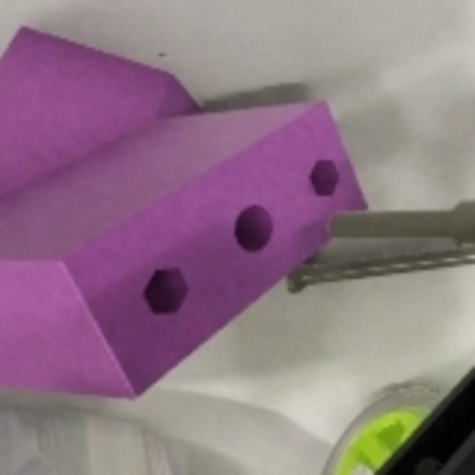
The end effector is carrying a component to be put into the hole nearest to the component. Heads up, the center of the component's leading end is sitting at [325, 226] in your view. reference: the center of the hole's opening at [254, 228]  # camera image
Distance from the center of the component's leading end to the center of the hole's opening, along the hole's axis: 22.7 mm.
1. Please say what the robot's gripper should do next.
Move the component 5 mm away from the viewer. Then push it straight in.
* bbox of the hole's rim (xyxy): [234, 205, 272, 251]
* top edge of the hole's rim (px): [254, 205]
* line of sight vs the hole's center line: 41°
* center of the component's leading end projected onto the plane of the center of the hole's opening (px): [231, 228]
